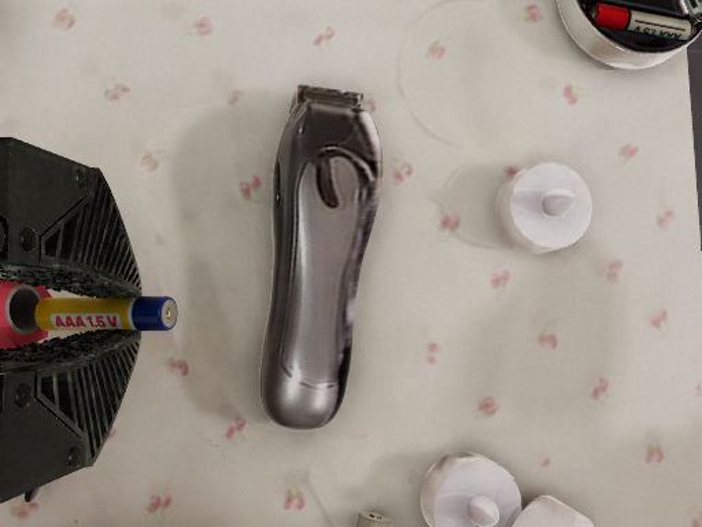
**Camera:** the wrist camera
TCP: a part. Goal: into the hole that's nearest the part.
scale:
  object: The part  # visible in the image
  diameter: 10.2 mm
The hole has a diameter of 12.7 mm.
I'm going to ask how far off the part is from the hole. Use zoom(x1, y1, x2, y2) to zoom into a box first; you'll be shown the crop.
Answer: zoom(0, 210, 200, 410)
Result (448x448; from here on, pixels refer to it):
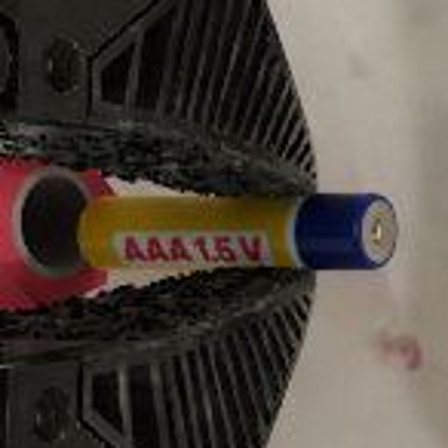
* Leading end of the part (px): (101, 232)
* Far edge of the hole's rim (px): (91, 220)
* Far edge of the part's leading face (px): (127, 230)
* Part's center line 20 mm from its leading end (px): (224, 232)
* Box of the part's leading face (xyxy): [73, 195, 127, 270]
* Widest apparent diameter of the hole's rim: 94 px
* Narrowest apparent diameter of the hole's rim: 70 px
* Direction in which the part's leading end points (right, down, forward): [-0.96, 0.03, 0.29]
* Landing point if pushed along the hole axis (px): (77, 234)

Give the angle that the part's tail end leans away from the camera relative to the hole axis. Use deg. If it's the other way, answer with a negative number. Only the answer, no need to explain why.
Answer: 0

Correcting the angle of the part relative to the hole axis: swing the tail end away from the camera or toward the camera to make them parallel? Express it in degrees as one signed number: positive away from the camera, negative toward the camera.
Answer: 0

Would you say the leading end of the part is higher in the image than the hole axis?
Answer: No

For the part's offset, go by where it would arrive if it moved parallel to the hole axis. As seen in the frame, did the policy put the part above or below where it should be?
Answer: Below

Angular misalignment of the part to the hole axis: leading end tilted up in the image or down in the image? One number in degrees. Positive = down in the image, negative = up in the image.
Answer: -3

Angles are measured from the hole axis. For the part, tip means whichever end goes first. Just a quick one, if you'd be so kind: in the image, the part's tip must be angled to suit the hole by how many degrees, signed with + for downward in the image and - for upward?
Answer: +3°

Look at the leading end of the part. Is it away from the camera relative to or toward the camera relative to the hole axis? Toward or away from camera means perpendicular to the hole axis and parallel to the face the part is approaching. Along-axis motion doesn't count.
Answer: Away
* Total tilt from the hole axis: 3°
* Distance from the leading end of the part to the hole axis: 4.2 mm
